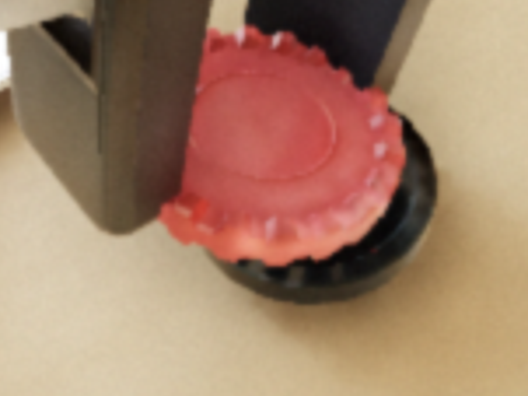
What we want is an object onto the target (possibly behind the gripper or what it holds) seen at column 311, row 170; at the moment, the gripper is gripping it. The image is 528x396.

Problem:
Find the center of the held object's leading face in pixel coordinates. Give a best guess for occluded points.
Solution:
[256, 147]
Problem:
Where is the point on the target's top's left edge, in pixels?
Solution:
[182, 177]
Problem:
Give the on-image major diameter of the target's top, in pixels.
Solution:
256 px
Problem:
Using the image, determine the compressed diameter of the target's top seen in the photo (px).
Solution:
204 px
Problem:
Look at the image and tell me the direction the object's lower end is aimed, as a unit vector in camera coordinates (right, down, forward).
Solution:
[-0.22, 0.58, 0.79]
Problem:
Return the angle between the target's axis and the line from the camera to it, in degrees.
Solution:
37°
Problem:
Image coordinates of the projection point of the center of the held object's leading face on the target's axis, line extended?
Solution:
[311, 130]
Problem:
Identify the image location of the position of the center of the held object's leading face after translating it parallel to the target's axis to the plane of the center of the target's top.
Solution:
[260, 187]
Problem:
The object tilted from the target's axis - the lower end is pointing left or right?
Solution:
left
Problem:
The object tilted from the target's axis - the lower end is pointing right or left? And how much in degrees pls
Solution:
left, 13°
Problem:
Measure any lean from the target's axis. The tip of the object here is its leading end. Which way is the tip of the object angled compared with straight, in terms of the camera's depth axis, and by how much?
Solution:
Toward the camera, 4°
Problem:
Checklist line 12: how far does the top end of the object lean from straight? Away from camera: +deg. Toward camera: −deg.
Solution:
4°
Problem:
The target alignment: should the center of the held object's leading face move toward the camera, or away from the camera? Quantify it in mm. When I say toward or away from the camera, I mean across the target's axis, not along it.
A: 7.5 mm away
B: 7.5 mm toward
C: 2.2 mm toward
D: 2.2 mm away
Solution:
D
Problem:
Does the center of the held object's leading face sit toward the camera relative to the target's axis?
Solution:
yes
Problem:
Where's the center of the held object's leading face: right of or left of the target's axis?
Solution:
left
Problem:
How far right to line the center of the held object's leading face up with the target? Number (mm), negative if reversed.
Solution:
6.3
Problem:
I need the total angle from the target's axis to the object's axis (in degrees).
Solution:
13°
